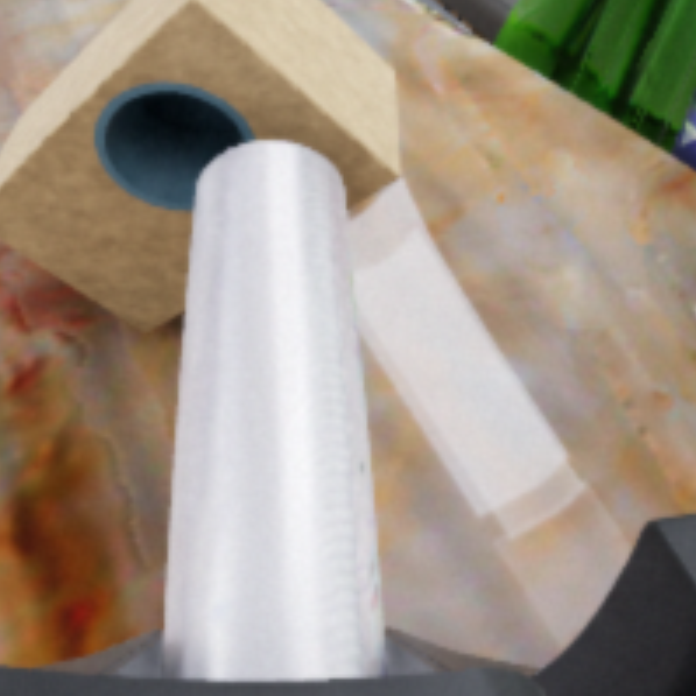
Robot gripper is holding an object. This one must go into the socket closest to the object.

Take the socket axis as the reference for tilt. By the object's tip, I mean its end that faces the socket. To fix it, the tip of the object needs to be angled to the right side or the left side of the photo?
It needs to be angled to the right side.

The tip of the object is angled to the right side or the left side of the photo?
It is angled to the left side.

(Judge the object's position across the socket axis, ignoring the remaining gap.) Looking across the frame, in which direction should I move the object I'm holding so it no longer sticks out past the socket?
To the left.
